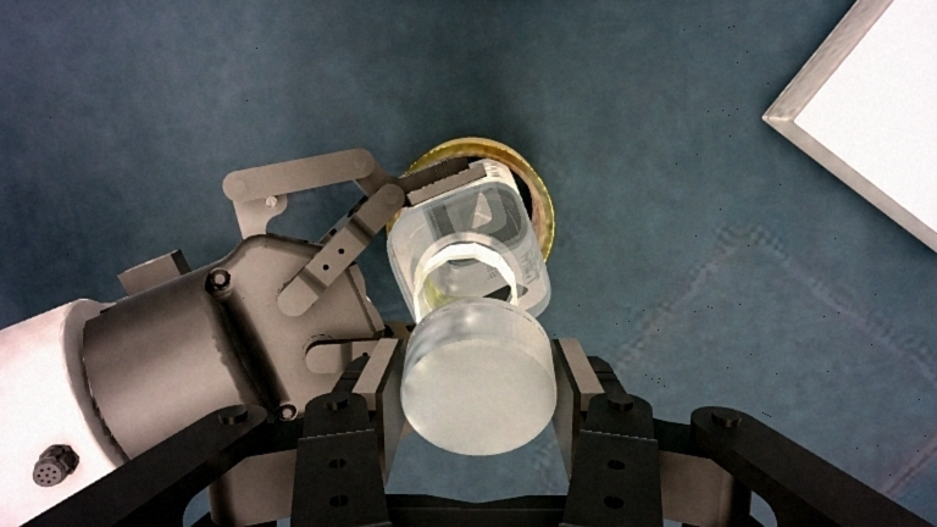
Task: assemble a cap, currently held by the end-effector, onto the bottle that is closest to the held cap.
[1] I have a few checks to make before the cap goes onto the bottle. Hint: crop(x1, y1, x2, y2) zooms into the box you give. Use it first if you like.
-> crop(340, 160, 660, 480)
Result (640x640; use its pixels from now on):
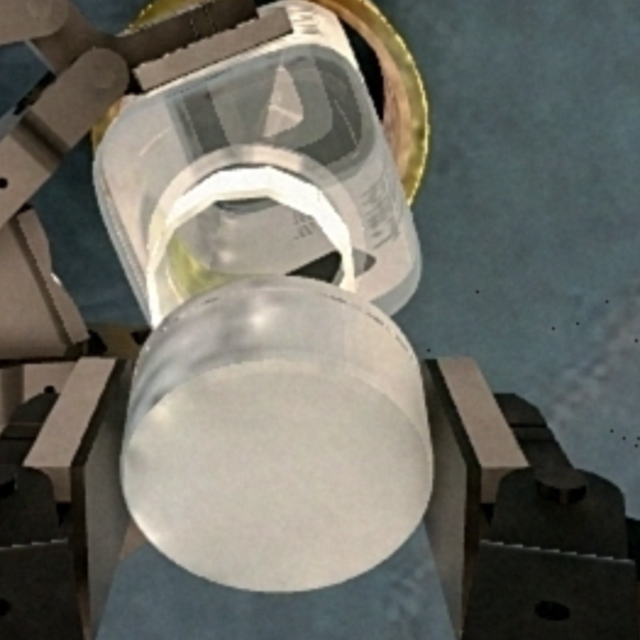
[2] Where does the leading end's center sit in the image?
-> [277, 396]
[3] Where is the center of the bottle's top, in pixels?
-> [250, 289]
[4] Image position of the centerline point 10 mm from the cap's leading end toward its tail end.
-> [276, 443]
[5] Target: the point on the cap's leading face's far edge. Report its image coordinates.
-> [269, 503]
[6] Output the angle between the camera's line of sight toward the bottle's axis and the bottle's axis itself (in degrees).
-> 19
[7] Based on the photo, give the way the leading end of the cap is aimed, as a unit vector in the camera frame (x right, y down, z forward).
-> [0.02, -0.48, 0.87]
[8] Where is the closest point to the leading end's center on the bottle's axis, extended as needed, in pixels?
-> [244, 359]
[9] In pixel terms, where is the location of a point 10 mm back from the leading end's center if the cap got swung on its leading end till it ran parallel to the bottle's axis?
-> [276, 428]
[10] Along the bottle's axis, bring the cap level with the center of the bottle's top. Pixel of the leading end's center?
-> [278, 321]
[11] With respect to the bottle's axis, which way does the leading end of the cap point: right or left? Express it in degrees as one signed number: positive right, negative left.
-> -1
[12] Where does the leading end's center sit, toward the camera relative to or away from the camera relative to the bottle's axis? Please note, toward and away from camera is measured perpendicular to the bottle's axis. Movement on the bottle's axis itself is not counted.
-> away
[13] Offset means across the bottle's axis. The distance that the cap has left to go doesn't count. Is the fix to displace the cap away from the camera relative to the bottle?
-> No
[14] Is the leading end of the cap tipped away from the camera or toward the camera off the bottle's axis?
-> toward
